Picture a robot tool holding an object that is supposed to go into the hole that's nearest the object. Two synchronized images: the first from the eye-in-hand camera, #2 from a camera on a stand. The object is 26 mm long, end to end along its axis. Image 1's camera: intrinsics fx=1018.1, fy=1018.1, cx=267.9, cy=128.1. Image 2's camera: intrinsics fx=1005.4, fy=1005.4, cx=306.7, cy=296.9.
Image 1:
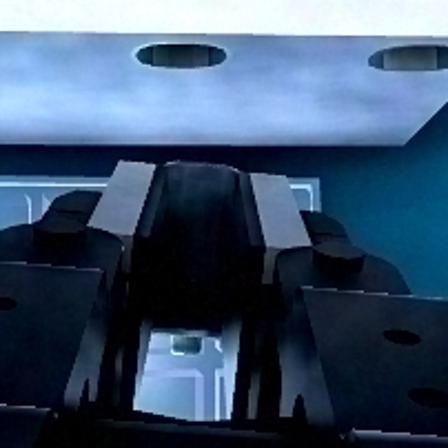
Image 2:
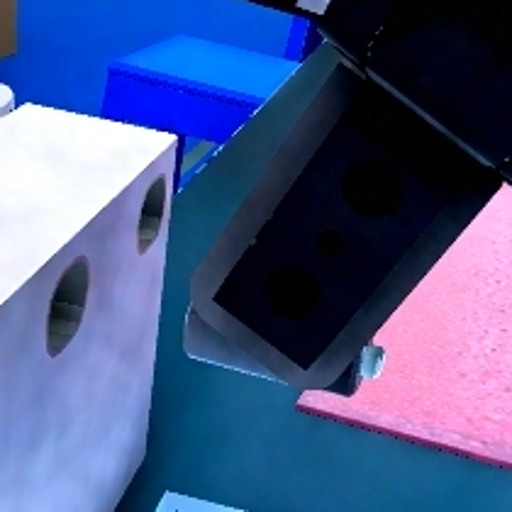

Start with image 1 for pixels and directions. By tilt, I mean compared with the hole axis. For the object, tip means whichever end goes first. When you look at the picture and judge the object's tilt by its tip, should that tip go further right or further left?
The tip should go further left.

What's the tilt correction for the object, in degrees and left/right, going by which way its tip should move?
6° left

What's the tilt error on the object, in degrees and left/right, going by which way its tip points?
6° right

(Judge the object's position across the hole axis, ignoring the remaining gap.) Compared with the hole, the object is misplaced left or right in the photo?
Right

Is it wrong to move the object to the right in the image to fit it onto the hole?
Yes

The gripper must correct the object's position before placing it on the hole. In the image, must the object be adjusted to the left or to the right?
To the left

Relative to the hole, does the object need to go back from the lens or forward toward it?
Back from the lens, 1.5 mm.
